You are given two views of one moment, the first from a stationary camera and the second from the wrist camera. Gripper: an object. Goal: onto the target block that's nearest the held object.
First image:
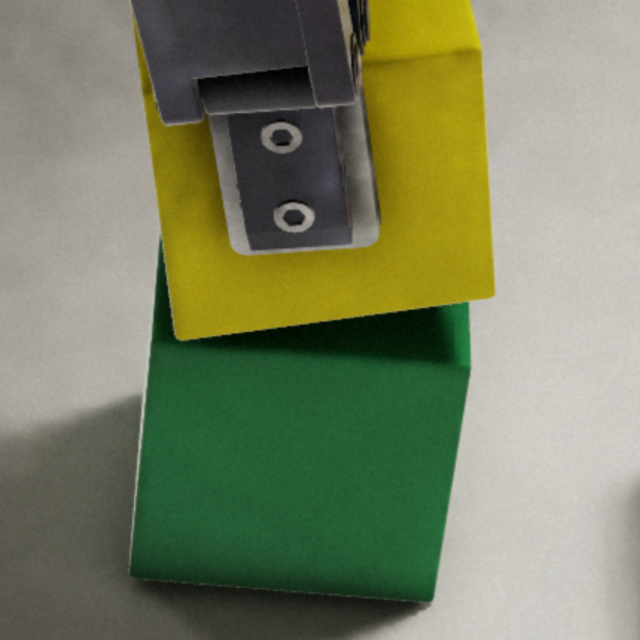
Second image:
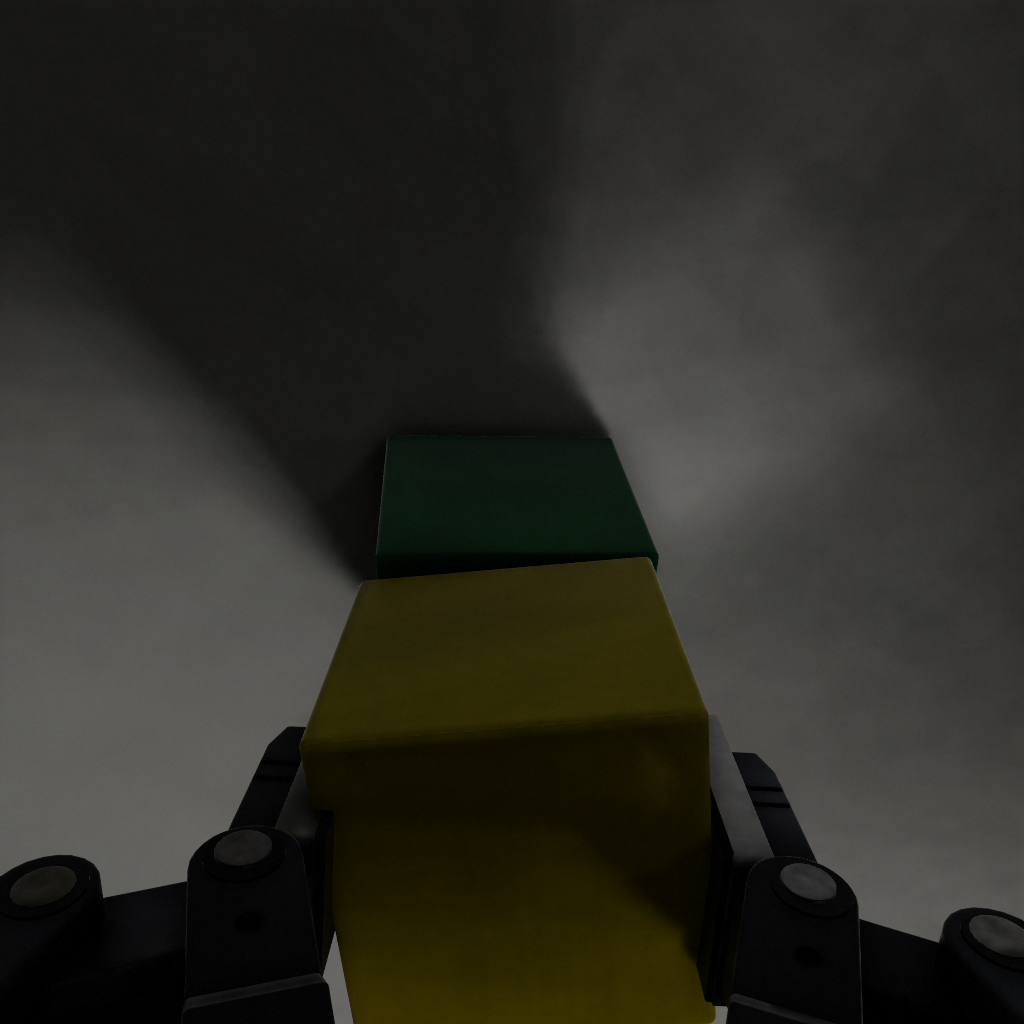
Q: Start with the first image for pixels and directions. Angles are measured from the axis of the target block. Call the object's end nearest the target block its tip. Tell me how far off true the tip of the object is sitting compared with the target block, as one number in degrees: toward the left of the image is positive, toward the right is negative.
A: -10°
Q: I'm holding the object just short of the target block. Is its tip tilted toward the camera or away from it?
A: Away from the camera.
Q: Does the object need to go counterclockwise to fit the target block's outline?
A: No
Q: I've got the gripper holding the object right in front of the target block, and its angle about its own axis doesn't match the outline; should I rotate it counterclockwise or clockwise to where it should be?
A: Rotate it 8° clockwise.
